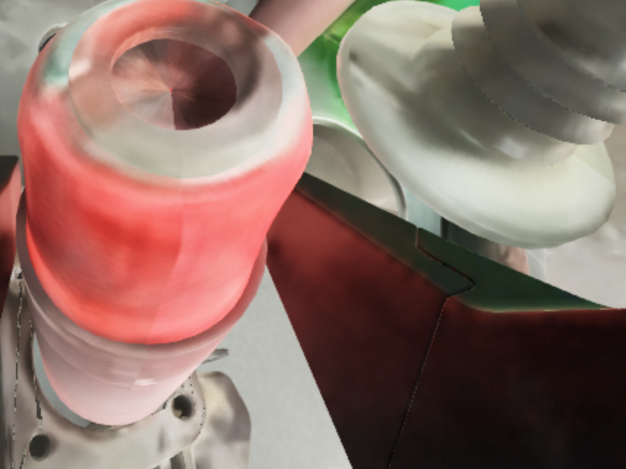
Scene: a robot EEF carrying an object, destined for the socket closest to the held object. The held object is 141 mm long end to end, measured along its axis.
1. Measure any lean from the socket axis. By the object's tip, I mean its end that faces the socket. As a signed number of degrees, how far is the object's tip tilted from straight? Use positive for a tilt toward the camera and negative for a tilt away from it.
-10°
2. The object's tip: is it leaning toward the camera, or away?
away
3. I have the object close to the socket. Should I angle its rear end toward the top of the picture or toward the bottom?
Bottom
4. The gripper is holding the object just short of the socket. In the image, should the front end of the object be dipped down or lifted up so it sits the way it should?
up
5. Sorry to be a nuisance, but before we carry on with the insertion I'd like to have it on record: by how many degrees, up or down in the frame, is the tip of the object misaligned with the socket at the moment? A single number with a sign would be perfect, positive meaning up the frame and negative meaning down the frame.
-9°
